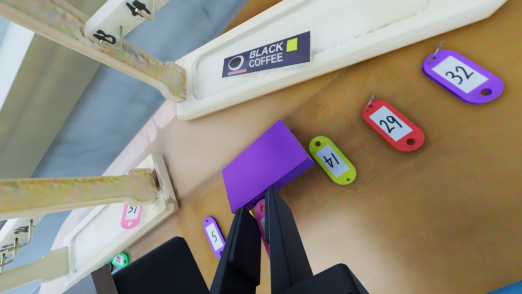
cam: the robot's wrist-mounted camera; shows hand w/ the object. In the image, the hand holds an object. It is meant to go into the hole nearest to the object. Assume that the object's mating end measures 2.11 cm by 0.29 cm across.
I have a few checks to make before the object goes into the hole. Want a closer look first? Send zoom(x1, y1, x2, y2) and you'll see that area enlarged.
zoom(200, 160, 300, 260)
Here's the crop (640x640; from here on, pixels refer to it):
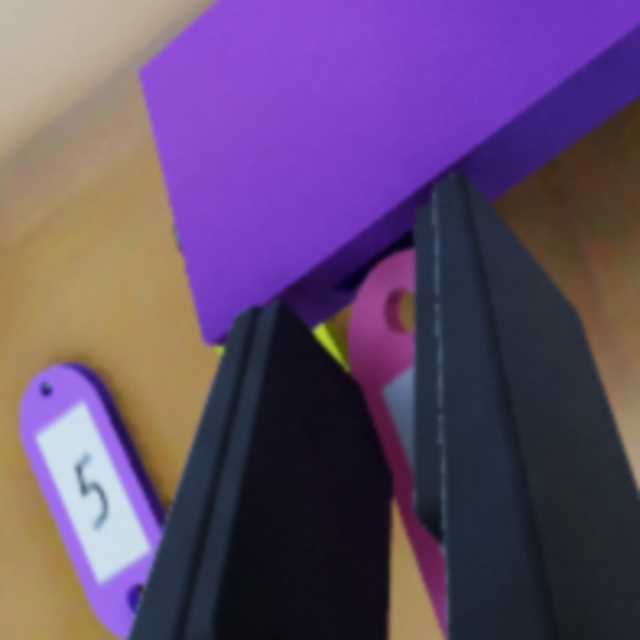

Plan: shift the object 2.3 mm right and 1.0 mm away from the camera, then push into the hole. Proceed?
No. Roll the object 4.7° clockwise, as seen from its rear end. Then make that move, and guide it straight in.

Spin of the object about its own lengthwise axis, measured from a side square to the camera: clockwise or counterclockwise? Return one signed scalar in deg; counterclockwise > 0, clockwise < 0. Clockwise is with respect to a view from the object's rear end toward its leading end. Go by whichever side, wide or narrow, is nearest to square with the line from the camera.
+35.0
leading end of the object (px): [388, 261]
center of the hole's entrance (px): [401, 245]
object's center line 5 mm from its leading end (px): [404, 299]
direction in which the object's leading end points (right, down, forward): [-0.38, -0.71, 0.60]
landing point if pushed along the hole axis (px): [384, 249]
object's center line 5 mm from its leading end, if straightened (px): [403, 299]
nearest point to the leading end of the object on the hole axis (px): [406, 257]
